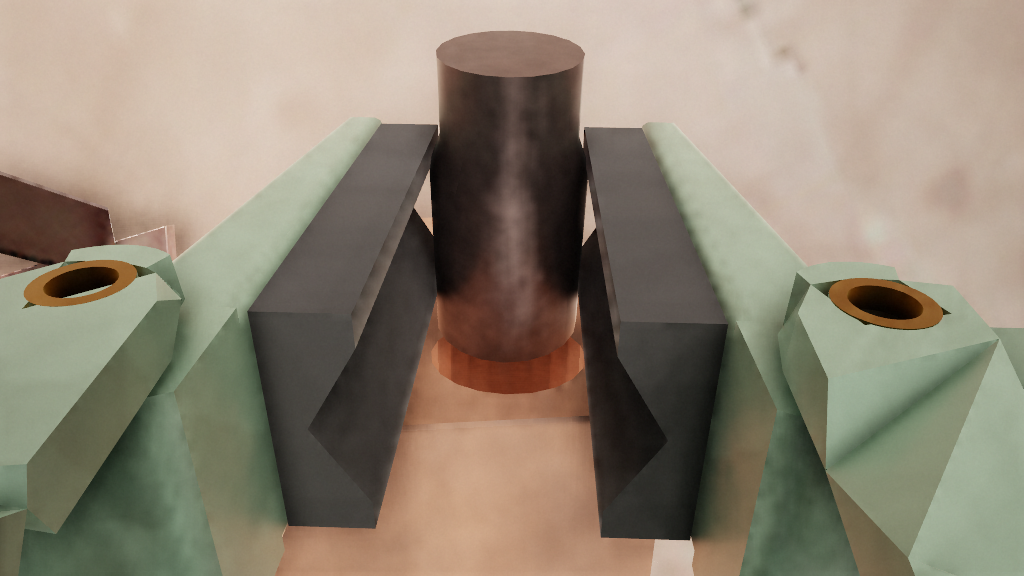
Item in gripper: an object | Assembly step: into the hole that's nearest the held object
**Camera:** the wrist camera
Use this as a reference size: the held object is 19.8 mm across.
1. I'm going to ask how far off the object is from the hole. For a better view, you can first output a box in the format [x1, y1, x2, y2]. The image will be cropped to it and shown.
[190, 0, 760, 570]
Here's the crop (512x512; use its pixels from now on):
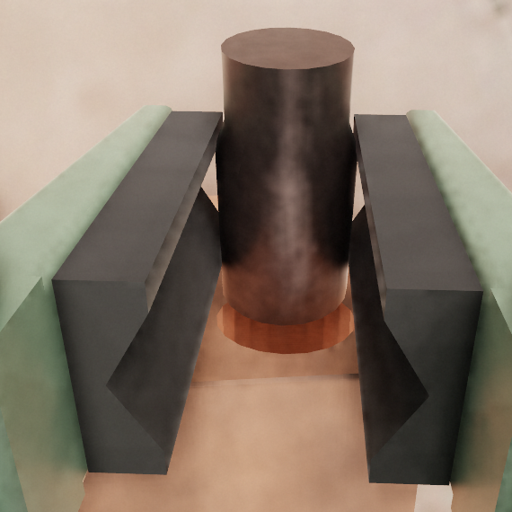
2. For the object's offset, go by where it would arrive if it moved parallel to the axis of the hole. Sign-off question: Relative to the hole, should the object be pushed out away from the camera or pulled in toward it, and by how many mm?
In toward the camera, 6 mm
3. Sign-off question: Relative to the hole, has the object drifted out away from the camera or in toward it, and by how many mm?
Out away from the camera, 6 mm
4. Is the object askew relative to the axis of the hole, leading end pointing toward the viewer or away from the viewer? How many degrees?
12° away
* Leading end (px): (284, 284)
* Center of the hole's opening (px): (285, 317)
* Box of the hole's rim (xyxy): [216, 287, 355, 354]
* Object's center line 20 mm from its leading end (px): (286, 173)
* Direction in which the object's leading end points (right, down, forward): [-0.02, 0.82, 0.58]
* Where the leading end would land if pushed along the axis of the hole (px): (284, 301)
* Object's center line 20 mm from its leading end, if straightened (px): (287, 162)
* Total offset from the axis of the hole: 6 mm
